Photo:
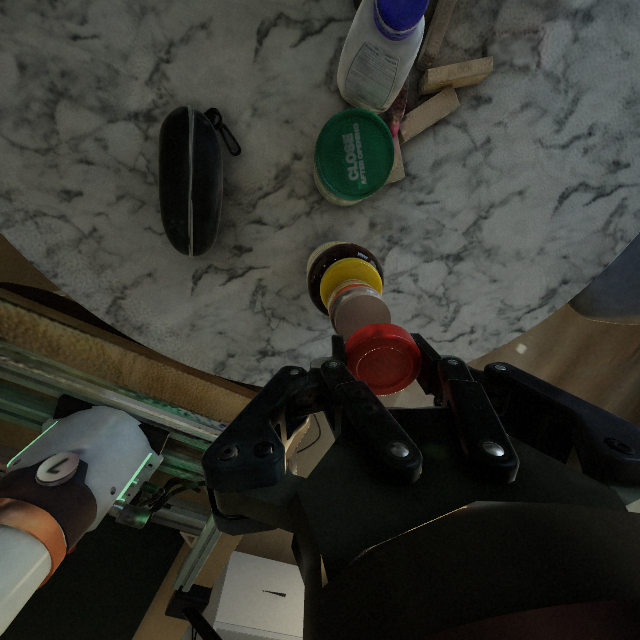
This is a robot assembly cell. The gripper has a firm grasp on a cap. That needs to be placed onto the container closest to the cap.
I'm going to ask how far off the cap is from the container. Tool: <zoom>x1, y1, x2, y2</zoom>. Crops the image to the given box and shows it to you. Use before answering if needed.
<zoom>280, 240, 440, 400</zoom>
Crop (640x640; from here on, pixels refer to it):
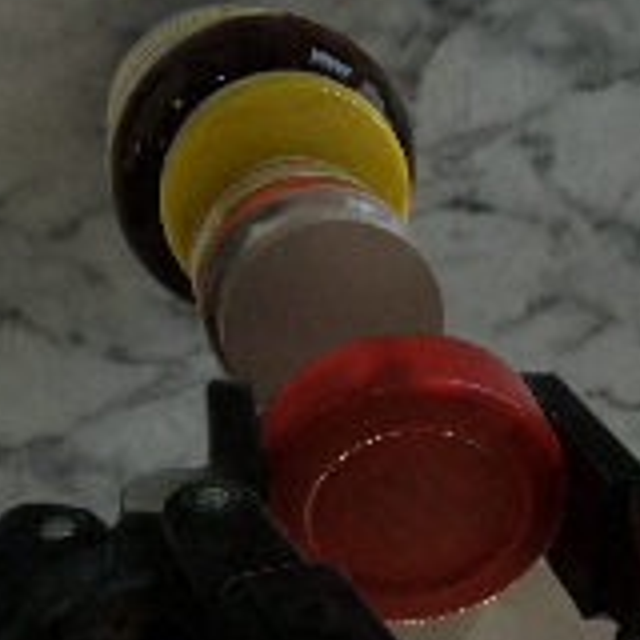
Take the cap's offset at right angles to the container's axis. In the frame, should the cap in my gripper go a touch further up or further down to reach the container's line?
up
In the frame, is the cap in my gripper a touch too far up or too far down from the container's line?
down
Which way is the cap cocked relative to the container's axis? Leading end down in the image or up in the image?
up
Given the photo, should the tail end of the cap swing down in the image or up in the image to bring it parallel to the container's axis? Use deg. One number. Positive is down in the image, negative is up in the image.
-13
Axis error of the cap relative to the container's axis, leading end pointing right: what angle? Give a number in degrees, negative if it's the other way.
4
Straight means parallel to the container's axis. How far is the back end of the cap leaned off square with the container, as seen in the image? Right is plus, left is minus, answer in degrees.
-4°
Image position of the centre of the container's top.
(334, 328)
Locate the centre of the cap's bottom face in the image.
(393, 455)
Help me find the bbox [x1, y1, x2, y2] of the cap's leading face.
[248, 332, 542, 562]
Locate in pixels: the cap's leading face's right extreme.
(539, 458)
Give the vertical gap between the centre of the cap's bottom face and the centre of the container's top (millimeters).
32.6
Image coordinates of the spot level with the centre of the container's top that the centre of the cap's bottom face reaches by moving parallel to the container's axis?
(345, 377)
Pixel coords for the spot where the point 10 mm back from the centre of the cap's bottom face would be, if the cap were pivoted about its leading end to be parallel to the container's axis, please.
(412, 485)
